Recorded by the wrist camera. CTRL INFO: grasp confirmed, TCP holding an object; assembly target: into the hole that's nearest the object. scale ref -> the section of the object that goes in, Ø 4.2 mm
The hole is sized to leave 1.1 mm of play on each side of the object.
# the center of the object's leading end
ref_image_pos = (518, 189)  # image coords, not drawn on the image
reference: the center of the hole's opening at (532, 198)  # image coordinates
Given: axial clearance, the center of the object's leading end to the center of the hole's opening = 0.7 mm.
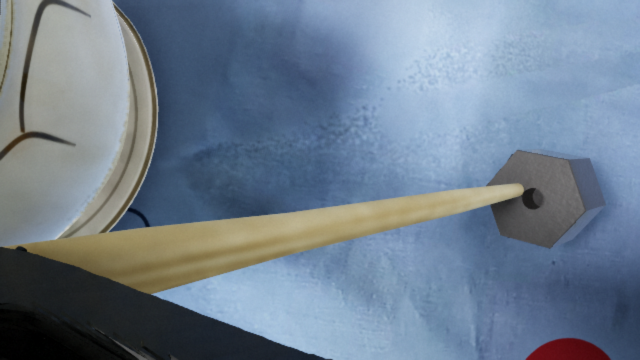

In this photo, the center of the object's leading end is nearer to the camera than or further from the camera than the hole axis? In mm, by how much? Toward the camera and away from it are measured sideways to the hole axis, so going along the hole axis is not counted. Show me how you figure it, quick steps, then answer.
Leading end at (518, 189), hole at (532, 198)
Gap along the axis ≈ 0.7 mm
Pushed straight in, it lands at (519, 189)
Its miss has a component of 11.1 px further from the camera
Scale that way ≈ 3.26 px/mm
Offset = 11.1 / 3.26 = 3.4 mm
Final answer: Further, 3.4 mm
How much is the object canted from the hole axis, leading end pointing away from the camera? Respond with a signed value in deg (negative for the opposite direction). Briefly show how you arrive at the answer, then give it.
If it were straight, the object would be seen about 19° from end-on
It's seen about 17° from end-on
Its tail end leans 19 - 17 = 2° nearer to the camera, so its leading end points further from the camera
Final answer: 2
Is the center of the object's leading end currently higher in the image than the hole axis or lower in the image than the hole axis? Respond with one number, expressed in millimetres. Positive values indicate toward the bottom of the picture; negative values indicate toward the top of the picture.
-3.5
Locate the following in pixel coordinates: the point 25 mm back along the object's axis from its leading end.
(491, 194)
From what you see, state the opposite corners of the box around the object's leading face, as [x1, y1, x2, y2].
[512, 183, 525, 195]
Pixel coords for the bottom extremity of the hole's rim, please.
(535, 209)
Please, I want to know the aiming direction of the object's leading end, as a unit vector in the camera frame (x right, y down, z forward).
[0.54, -0.05, 0.84]
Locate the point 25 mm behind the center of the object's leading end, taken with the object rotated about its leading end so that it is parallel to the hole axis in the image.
(488, 194)
